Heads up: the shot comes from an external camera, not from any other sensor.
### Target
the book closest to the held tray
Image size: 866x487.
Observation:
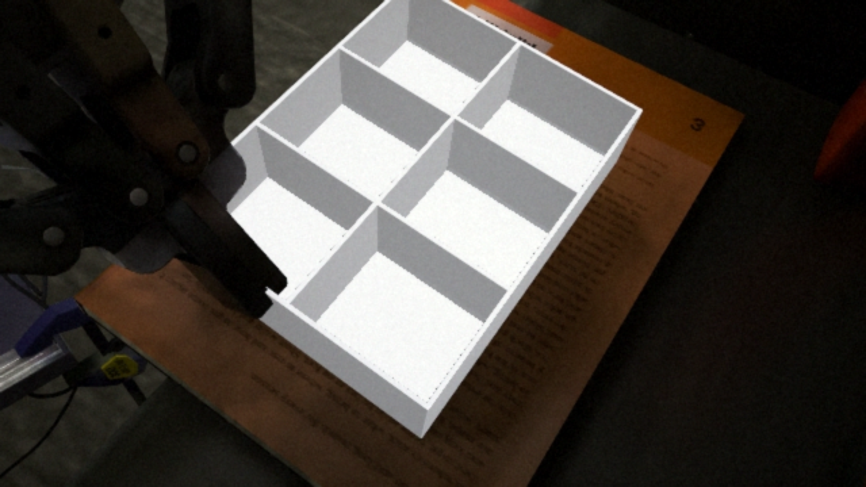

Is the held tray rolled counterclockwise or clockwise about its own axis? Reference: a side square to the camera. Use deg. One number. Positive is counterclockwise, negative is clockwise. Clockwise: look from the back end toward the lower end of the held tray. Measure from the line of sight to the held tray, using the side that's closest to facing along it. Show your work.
Across its lower end, its midline runs from (304, 138) to (530, 284)
Square to the camera, that would run from (273, 194) to (549, 223)
So it's rolled about 31° clockwise
Answer: -31

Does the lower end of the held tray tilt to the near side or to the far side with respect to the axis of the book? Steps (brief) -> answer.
If it were straight, the held tray would be seen about 38° from end-on
It's seen about 31° from end-on
Its back end leans 38 - 31 = 7° to the near side, so its lower end points to the far side
Answer: far side

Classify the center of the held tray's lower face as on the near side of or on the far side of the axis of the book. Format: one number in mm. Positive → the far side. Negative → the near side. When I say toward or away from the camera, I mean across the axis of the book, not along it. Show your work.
Lower end at (412, 208), book at (457, 191)
Gap along the axis ≈ 9.8 mm
Pushed straight on, it lands at (410, 226)
Its miss has a component of 41.2 px to the near side
Scale that way ≈ 2.3 px/mm
Offset = 41.2 / 2.3 = 17.9 mm
Answer: -17.9
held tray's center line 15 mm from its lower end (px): (415, 183)
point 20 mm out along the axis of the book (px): (464, 153)
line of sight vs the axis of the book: 40 deg
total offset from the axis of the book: 22.9 mm
